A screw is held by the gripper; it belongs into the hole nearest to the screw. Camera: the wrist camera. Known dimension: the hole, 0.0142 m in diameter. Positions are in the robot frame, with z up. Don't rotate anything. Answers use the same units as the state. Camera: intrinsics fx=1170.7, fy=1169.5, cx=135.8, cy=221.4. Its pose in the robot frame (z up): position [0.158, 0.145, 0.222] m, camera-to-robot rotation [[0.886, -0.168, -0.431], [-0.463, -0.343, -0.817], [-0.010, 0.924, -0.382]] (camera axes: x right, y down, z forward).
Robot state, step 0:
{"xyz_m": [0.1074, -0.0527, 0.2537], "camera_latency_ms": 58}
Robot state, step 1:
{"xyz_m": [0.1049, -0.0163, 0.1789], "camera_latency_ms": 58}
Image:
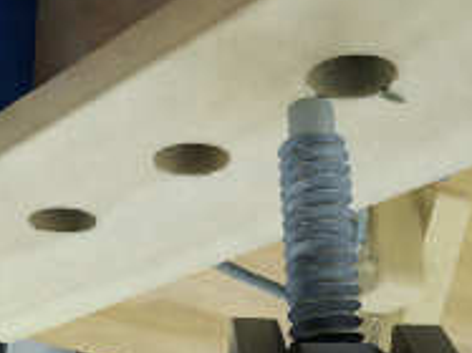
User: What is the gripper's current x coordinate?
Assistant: 0.1049 m

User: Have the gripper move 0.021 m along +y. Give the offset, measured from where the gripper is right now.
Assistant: [0.0000, 0.0210, 0.0000]

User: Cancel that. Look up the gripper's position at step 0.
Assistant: [0.1074, -0.0527, 0.2537]
